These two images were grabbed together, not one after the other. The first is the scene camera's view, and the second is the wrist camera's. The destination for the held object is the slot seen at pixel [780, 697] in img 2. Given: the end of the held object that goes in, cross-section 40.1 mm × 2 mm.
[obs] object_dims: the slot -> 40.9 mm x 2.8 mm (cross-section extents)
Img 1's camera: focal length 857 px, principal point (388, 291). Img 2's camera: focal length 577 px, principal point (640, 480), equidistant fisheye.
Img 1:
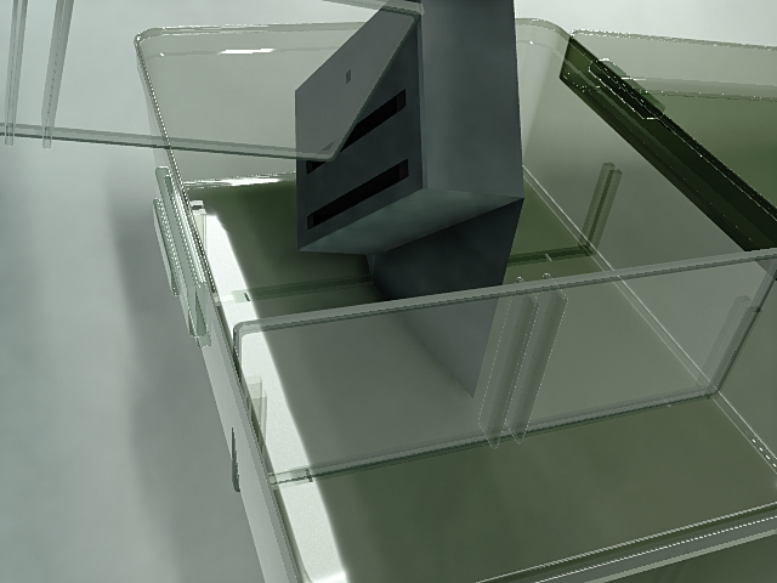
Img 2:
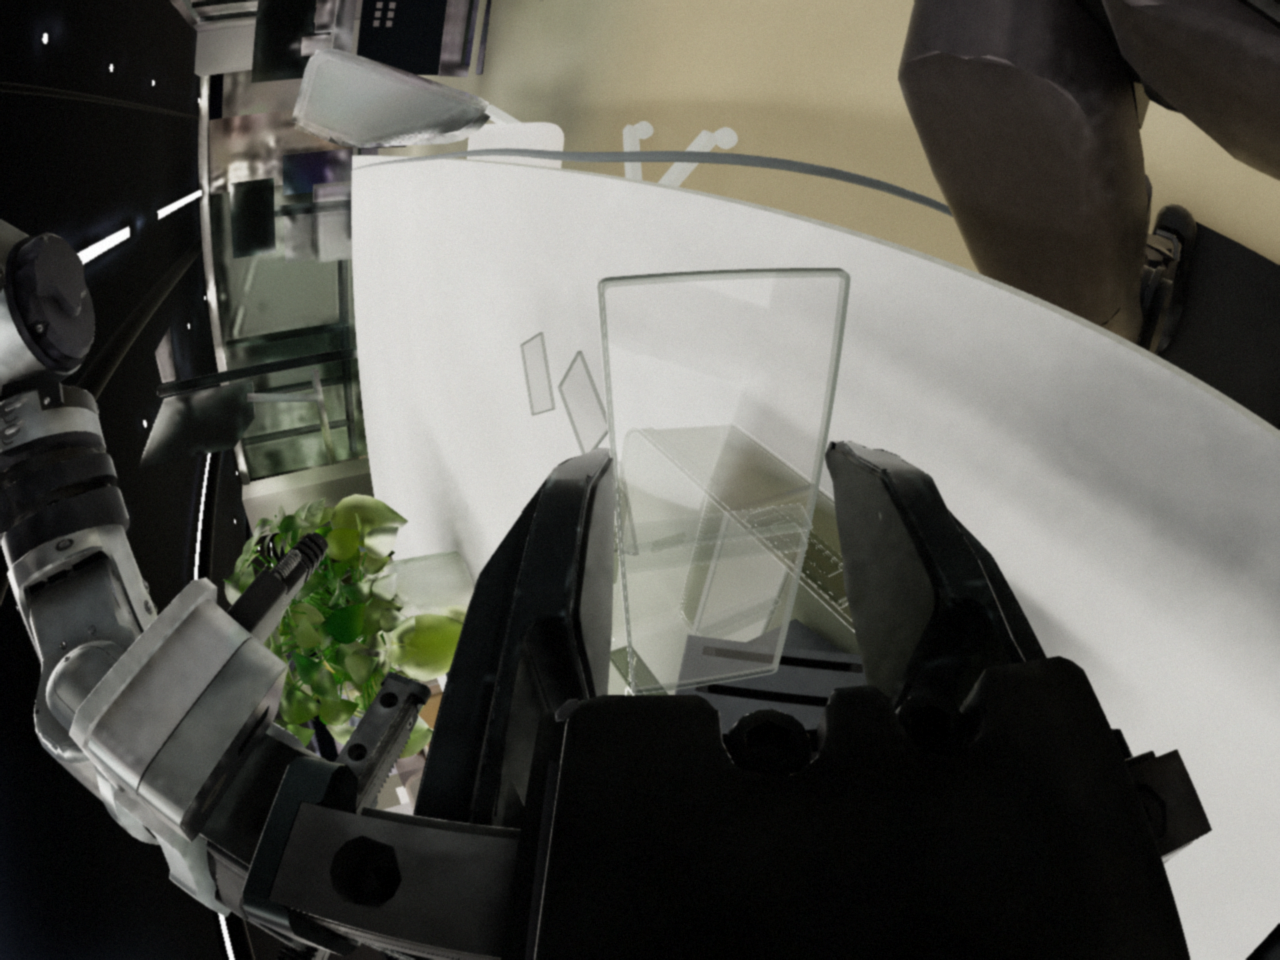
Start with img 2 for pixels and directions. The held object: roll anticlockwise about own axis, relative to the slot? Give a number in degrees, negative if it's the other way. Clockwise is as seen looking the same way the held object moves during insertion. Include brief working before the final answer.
Across its leading end, its midline runs from (631, 692) to (775, 670)
Matched to the slot, that would run from (633, 671) to (778, 691)
So it's rolled about 20° anticlockwise
So: 20

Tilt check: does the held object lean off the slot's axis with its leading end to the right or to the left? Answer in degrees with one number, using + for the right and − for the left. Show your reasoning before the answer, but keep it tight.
Leading end at (705, 682)
50 mm back along its center line: (715, 553)
If it were straight, that would be at (716, 558)
The difference has a component of 1.5 px to the left
At about 4.8 px/mm, that's 1.5 / 4.8 = 0.3 mm
Its rear end leans asin(0.3 / 50) = 0° that way
So: 0

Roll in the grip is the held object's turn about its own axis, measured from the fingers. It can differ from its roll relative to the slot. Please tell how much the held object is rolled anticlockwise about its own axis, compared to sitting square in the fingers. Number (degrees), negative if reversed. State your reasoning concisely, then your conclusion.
Across its leading end, its midline runs from (631, 692) to (775, 670)
Square in the fingers, that would run from (631, 682) to (778, 680)
So it's rolled about 10° anticlockwise
So: 10

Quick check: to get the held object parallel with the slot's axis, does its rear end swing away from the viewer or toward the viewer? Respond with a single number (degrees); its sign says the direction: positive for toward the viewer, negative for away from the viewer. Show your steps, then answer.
If it were straight, the held object would be seen about 31° from end-on
It's seen about 32° from end-on
Its rear end leans 32 - 31 = 1° away from the viewer, so its leading end points toward the viewer
So: 1

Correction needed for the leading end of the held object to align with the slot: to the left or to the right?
right
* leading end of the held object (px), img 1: (373, 91)
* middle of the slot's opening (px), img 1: (350, 137)
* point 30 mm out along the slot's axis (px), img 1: (200, 118)
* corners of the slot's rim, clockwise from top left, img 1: (312, 157), (396, 96), (397, 111), (312, 170)
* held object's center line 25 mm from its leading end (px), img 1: (233, 73)
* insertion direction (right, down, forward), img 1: [0.89, 0.03, 0.45]
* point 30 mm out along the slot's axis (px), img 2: (799, 635)
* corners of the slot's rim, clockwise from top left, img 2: (708, 683), (851, 700), (851, 708), (707, 692)
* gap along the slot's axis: 5.0 mm
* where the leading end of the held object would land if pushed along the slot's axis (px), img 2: (704, 691)
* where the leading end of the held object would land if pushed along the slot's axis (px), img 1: (398, 95)
